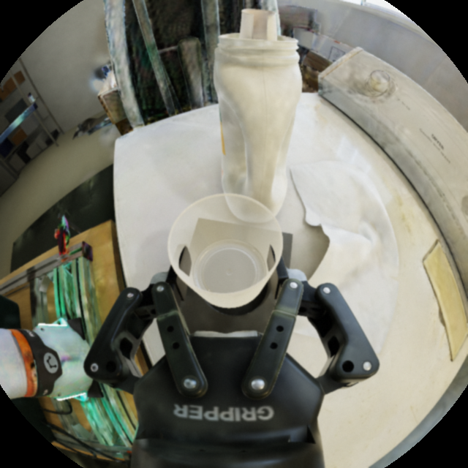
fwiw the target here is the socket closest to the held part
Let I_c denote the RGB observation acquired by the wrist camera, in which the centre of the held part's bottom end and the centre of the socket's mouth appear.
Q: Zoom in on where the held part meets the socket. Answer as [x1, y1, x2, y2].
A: [150, 210, 290, 350]
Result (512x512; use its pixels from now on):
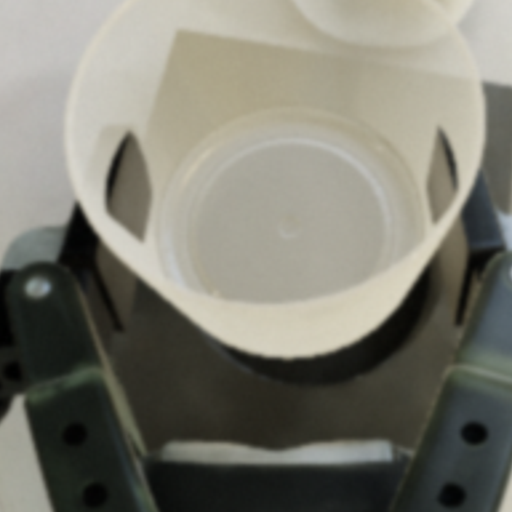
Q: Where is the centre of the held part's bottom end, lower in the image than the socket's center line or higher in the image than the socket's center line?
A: Higher
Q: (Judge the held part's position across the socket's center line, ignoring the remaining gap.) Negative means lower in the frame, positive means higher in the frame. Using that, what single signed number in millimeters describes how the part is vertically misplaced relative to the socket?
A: +3.0 mm
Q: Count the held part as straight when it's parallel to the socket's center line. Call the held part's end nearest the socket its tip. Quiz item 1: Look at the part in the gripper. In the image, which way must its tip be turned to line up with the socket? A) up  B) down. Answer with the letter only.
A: A
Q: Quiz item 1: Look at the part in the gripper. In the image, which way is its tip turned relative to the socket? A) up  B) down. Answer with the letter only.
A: B
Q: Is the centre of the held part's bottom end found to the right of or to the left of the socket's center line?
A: Left
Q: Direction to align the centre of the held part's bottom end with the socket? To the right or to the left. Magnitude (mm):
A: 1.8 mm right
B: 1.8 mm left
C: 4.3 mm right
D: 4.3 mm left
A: C
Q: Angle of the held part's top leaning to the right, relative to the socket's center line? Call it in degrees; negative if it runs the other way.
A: -0.4
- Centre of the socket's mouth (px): [309, 247]
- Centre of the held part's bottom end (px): [290, 229]
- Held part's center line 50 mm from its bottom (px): [275, 128]
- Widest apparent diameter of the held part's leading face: 252 px
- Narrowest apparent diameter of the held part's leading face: 236 px
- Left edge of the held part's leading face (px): [165, 228]
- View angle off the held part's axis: 19.3°
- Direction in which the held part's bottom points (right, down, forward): [0.03, 0.51, 0.86]
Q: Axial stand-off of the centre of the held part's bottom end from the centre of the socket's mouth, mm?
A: Unclear from nearly end-on: about 0 to 12 mm. A side view would settle it.
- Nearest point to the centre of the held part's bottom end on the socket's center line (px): [309, 242]
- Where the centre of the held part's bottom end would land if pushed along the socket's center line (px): [291, 234]
